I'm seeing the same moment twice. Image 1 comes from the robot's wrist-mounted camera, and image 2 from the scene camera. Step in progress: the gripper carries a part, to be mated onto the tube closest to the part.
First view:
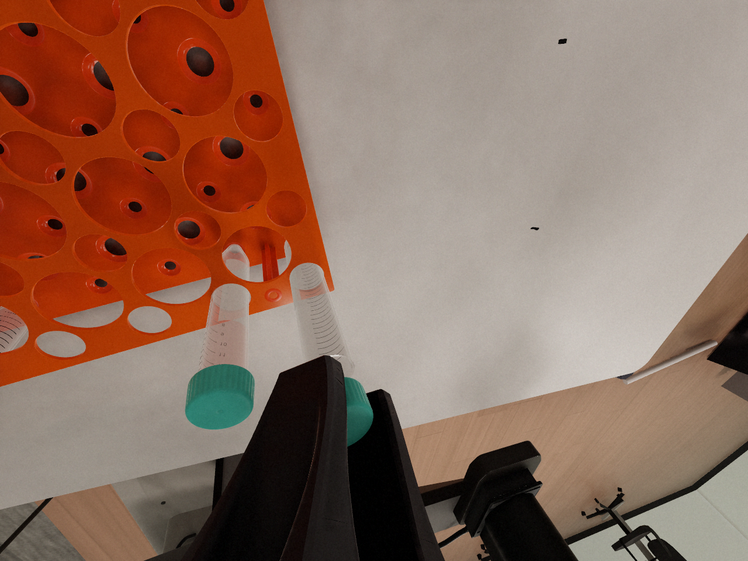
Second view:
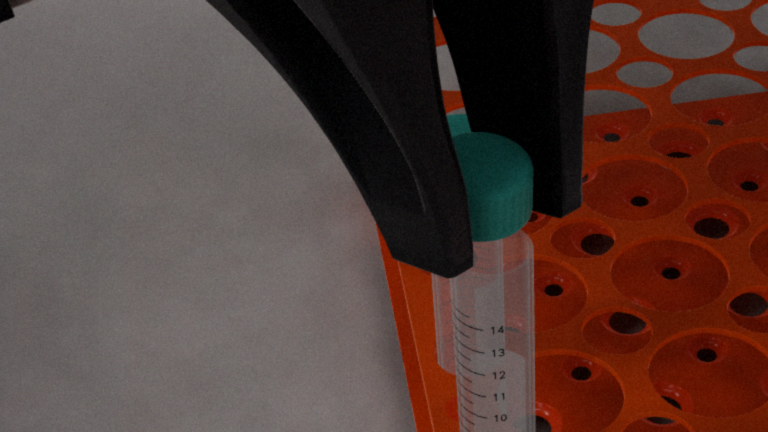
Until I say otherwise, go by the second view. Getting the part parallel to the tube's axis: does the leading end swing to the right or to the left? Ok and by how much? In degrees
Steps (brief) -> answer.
Leading end at x=477, y=205
10 mm back along its center line: x=480, y=165
If it were straight, that would be at x=475, y=163
The difference has a component of 4.6 px to the right
At about 5.3 px/mm, that's 4.6 / 5.3 = 0.9 mm
Its tail end leans asin(0.9 / 10) = 5° that way, so its leading end points to the left
So: right, 5°
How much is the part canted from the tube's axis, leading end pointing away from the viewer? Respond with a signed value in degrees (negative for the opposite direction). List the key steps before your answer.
Leading end at x=477, y=205
10 mm back along its center line: x=480, y=165
If it were straight, that would be at x=475, y=163
The difference has a component of 2.3 px toward the viewer
At about 3.14 px/mm, that's 2.3 / 3.14 = 0.7 mm
Its tail end leans asin(0.7 / 10) = 4° that way, so its leading end points away from the viewer
So: 4
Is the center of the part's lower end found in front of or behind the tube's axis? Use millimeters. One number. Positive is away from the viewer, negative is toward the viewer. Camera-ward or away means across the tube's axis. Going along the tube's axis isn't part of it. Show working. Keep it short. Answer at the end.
The second view: leading end at x=477, y=205, tube at x=490, y=248
The first view: leading end at x=333, y=401, tube at x=331, y=372
Let g be the gap along the axis, d the offset away from the second view's camera, and s the offset to the right in the second view
s ≈ -2.2 mm
In the second view it looks 8.6 mm out along the axis: 0.77 g + 0.64 d = 8.6
In the first view it looks -1.6 mm across the axis (right is positive): -0.99 d + 0.12 s = -1.6
Solving: g = 10.0 mm, d = 1.3 mm
So: 1.3
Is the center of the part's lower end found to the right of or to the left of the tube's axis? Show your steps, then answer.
Leading end at x=477, y=205, tube at x=490, y=248
Gap along the axis ≈ 10.0 mm
Pushed straight on, it lands at x=479, y=244
Its miss has a component of 11.1 px to the left
Scale that way ≈ 5.08 px/mm
Offset = 11.1 / 5.08 = 2.2 mm
So: left
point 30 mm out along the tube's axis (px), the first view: x=352, y=456
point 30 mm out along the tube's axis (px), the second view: x=485, y=123
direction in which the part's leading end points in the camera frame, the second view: [-0.01, 0.74, 0.68]
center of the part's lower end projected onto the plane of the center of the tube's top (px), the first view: x=327, y=377
